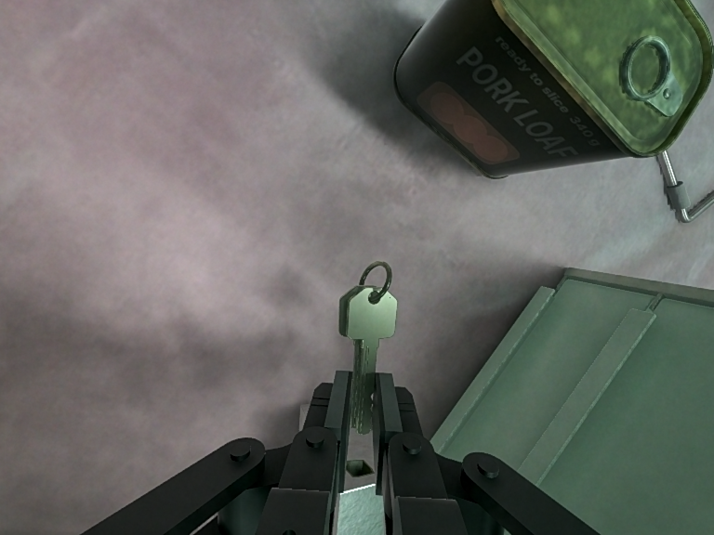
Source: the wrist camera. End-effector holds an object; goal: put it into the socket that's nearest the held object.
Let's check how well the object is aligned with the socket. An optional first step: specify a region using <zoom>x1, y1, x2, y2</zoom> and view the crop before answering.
<zoom>270, 350, 430, 510</zoom>
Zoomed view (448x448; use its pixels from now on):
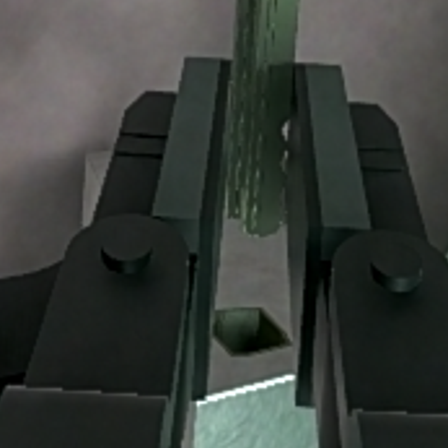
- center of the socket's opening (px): (244, 329)
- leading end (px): (250, 226)
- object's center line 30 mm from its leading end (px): (263, 29)
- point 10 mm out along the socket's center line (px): (250, 269)
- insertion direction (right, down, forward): [-0.08, 0.99, 0.12]
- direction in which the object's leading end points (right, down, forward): [-0.06, 0.99, 0.12]
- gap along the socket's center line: 20.0 mm
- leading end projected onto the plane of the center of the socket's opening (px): (239, 351)

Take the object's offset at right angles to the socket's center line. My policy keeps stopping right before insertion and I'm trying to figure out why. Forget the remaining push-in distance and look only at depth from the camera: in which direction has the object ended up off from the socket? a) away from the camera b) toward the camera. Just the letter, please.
b

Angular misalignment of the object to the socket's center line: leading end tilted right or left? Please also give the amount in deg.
right, 1°
